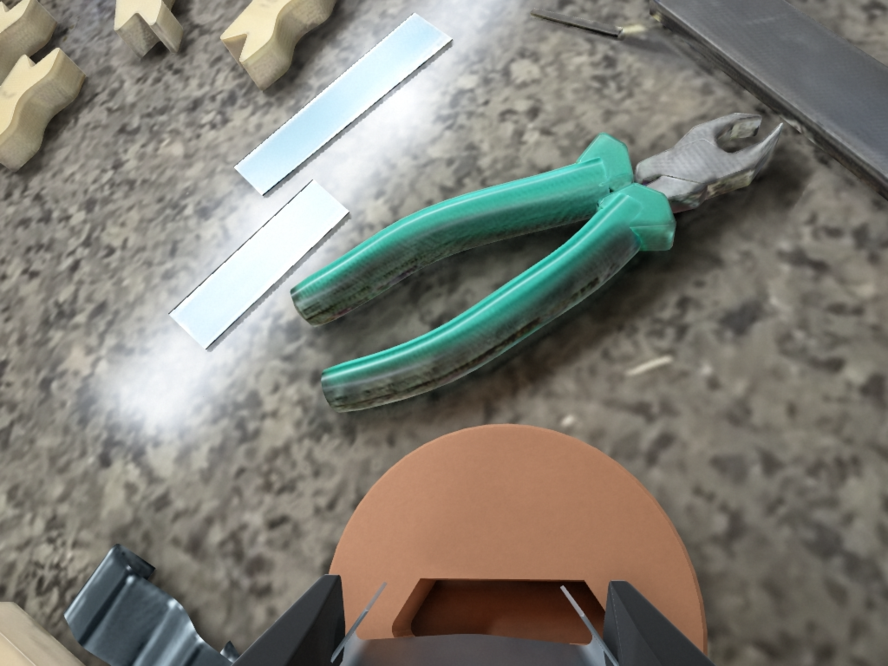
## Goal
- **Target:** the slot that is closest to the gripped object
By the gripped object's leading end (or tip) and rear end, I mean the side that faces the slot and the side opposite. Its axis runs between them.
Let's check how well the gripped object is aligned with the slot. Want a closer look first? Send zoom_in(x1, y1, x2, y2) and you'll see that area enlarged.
zoom_in(310, 176, 800, 666)
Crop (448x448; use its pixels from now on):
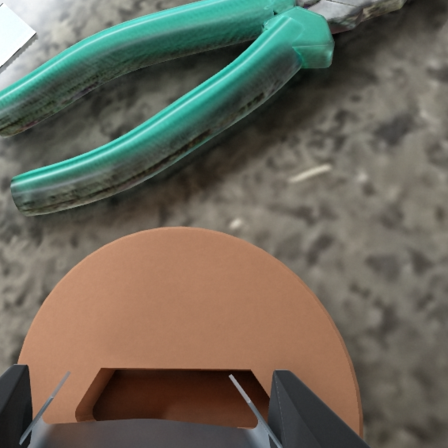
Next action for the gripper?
Swing the gripped object's rear end 11.4° left and 11.7° toward the top of the picture, pivoting on its leading end. Move the gripped object 2.8 mm right. Then push it straight in.
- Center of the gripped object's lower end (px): x=149, y=401
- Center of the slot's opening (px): x=174, y=398
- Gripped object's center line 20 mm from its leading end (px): x=149, y=428
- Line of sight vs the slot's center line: 9.5°
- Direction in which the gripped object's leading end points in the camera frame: [0.04, 0.20, 0.98]
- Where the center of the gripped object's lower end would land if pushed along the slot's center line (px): x=162, y=399
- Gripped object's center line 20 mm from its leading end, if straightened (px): x=126, y=403
